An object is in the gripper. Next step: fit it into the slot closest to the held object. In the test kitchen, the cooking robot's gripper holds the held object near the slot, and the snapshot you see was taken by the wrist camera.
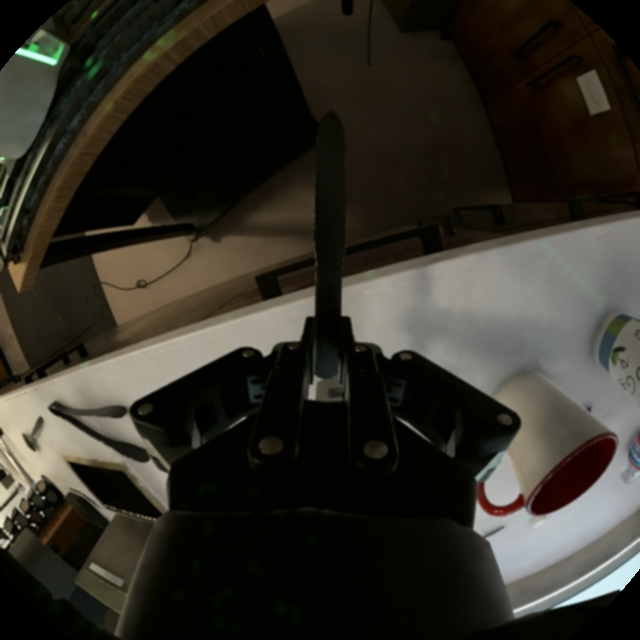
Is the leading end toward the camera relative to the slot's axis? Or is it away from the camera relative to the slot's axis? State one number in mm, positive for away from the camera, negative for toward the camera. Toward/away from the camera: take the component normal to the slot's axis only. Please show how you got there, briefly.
Leading end at (326, 379), slot at (343, 391)
Gap along the axis ≈ 13.4 mm
Pushed straight in, it lands at (329, 393)
Its miss has a component of 1.5 px away from the camera
Scale that way ≈ 1.15 px/mm
Offset = 1.5 / 1.15 = 1.3 mm
Final answer: 1.3
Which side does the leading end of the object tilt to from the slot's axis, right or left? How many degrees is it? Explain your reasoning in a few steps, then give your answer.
Leading end at (326, 379)
50 mm back along its center line: (328, 298)
If it were straight, that would be at (310, 310)
The difference has a component of 20.2 px right
At about 1.9 px/mm, that's 20.2 / 1.9 = 10.6 mm
Its rear end leans asin(10.6 / 50) = 12° that way, so its leading end points left
Final answer: left, 12 deg
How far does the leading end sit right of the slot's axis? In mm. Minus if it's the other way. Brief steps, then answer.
Leading end at (326, 379), slot at (343, 391)
Gap along the axis ≈ 13.4 mm
Pushed straight in, it lands at (329, 393)
Its miss has a component of 14.1 px left
Scale that way ≈ 1.56 px/mm
Offset = 14.1 / 1.56 = 9.0 mm
Final answer: -9.0
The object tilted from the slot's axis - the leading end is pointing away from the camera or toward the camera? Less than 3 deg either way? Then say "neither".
toward
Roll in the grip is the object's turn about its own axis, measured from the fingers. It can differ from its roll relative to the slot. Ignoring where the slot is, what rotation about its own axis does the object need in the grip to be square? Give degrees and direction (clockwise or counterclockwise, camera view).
9° clockwise
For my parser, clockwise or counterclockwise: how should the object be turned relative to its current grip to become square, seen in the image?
clockwise
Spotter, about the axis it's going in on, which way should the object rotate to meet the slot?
Clockwise
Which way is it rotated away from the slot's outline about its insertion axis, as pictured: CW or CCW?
CCW
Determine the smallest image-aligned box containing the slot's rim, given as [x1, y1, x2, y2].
[327, 385, 360, 398]
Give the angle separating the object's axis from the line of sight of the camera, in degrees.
61 deg
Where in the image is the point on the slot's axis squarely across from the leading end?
(341, 377)
